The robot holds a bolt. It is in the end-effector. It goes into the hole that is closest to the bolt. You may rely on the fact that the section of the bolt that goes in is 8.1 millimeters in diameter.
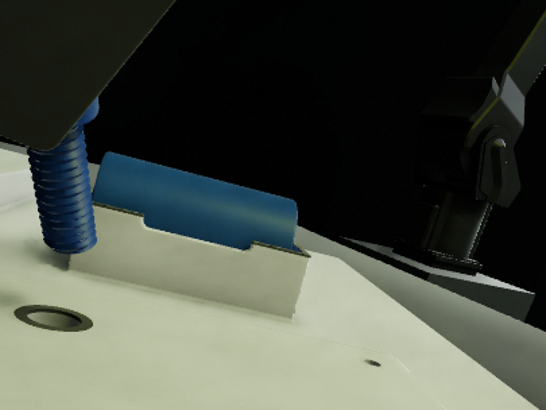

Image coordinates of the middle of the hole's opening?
(54, 317)

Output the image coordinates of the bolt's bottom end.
(70, 240)

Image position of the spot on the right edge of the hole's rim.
(82, 321)

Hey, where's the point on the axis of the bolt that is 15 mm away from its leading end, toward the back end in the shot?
(56, 149)

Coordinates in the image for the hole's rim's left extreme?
(26, 313)

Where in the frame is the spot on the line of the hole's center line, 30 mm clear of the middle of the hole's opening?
(81, 128)

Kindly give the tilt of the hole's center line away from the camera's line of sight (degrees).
71.6 deg

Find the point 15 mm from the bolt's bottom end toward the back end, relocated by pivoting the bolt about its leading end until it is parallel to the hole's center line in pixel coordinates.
(85, 142)

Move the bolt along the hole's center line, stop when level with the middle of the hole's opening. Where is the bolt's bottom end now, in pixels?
(59, 318)

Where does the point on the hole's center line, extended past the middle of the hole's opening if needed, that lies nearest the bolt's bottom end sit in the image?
(65, 239)

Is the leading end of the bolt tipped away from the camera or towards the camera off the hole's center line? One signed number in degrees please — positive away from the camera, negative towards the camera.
+23.1

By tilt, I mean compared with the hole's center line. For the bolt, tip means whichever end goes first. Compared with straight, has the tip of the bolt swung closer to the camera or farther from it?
farther

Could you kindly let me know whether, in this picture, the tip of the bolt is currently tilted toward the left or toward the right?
The tip is tilted toward the right.

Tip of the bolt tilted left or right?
Right

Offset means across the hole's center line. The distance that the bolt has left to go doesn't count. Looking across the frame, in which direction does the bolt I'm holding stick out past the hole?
To the right.
